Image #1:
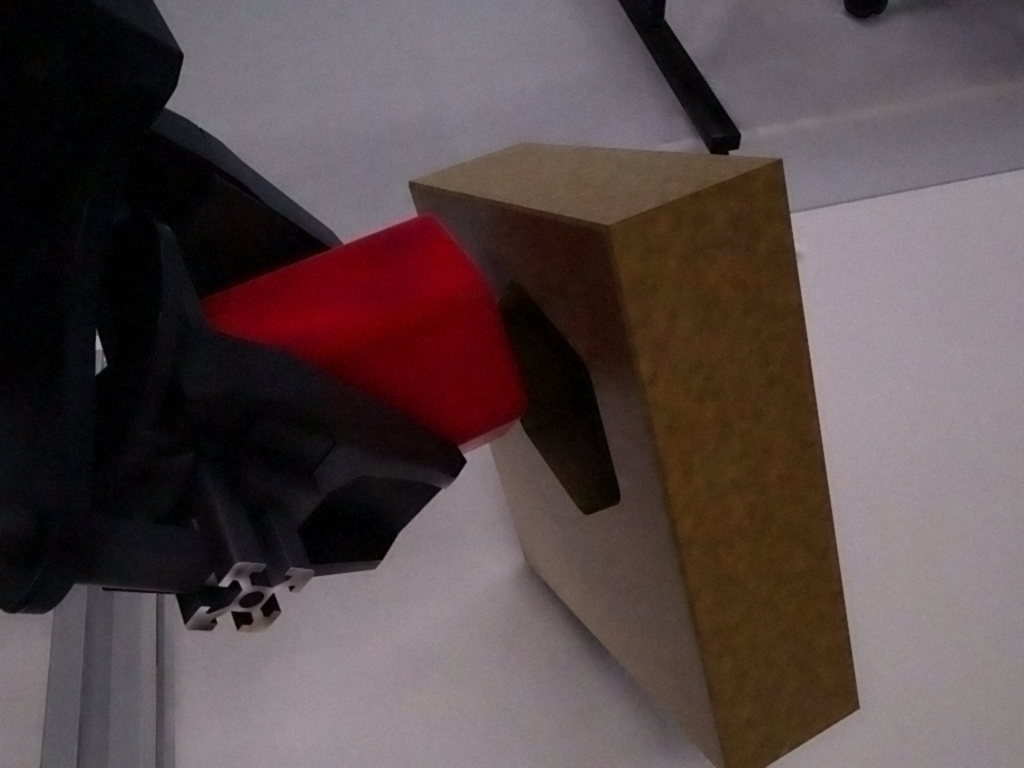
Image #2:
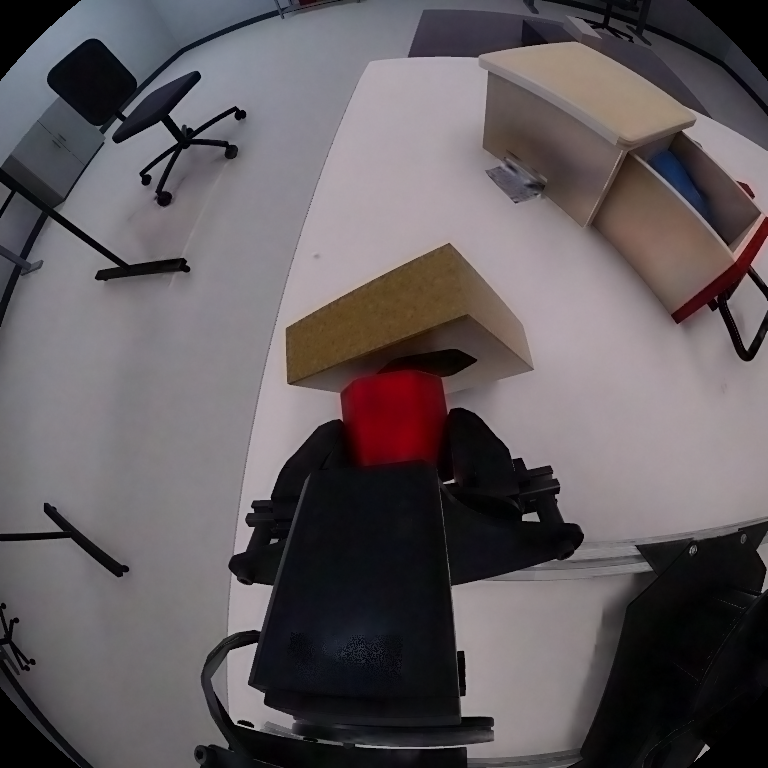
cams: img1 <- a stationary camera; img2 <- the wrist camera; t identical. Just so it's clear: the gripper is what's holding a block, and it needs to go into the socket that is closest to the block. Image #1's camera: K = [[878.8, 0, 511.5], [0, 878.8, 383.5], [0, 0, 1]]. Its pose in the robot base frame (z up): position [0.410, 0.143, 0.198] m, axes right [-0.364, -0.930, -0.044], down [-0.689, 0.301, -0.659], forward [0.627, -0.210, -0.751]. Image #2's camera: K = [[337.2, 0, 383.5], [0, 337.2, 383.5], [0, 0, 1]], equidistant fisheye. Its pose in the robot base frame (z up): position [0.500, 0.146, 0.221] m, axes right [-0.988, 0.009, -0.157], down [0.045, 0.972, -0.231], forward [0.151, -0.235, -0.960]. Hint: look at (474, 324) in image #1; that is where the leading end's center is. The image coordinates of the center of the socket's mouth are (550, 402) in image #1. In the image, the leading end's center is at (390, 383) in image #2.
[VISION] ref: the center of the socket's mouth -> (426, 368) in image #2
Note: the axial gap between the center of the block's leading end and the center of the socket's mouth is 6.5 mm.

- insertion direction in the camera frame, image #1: [0.88, -0.38, 0.28]
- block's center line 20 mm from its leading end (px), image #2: (396, 431)

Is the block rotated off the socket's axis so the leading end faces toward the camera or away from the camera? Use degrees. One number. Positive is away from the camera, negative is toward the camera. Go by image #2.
-2

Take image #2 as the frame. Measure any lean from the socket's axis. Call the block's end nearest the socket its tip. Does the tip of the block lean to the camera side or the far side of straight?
It leans to the camera side, by 2°.
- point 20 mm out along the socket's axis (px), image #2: (433, 412)
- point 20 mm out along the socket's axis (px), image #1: (448, 447)

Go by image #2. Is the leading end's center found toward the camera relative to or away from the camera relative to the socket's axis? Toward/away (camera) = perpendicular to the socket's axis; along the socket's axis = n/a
toward

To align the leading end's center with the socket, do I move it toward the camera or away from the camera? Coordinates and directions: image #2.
away

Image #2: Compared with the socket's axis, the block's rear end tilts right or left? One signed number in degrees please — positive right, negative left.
0
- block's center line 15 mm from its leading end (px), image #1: (397, 357)
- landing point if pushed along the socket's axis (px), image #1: (506, 311)
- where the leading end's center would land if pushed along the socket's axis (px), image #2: (388, 368)

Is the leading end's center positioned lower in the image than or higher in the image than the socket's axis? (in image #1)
higher
